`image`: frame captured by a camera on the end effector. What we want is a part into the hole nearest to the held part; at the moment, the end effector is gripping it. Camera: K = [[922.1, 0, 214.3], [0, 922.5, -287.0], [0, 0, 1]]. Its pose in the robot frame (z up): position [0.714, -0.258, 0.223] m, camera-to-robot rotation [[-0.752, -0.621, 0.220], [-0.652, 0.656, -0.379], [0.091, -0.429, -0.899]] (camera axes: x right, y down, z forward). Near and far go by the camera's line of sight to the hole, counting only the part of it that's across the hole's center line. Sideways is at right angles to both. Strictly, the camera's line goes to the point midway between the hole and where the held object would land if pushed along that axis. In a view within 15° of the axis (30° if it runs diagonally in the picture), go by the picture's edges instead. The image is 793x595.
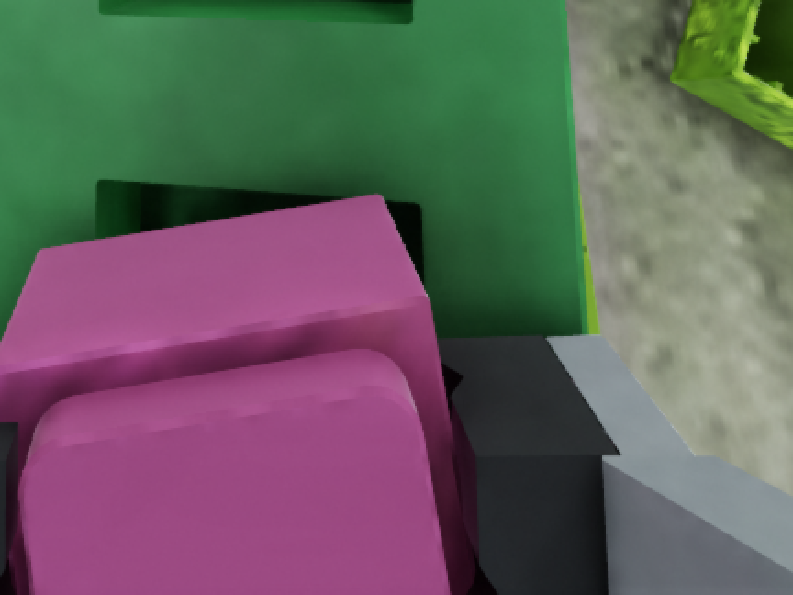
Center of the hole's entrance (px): x=254, y=373
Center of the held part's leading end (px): x=237, y=406
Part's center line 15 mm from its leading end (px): x=242, y=534
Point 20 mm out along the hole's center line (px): x=200, y=514
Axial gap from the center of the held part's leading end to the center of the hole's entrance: 0.0060 m
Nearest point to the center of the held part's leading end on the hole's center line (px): x=241, y=408
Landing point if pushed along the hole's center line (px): x=250, y=371
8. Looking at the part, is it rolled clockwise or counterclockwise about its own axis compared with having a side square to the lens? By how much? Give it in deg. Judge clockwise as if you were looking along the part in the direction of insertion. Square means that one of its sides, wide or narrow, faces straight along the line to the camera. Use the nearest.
Counterclockwise, 7 deg
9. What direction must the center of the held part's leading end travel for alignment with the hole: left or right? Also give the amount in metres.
Right, 0.0004 m
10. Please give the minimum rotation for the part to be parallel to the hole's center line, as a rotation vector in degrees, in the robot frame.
[-7, 11, -5]
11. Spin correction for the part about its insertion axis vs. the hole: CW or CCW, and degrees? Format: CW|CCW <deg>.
CW 8
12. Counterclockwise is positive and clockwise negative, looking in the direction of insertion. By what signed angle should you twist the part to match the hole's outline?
-8°
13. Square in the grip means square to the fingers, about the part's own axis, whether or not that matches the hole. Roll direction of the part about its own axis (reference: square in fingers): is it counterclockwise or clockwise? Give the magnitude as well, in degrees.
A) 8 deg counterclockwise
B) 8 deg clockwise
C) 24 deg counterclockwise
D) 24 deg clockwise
A
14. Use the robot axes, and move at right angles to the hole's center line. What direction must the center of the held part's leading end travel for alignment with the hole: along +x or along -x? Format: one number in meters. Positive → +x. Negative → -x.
-0.0003
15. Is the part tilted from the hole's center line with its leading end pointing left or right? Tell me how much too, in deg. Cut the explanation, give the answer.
Left, 14 deg
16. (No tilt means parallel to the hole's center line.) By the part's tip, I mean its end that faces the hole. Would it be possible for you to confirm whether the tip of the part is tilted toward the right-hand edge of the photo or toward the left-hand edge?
It is tilted toward the left-hand edge.
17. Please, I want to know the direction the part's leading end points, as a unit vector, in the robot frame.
[0.14, -0.29, -0.95]
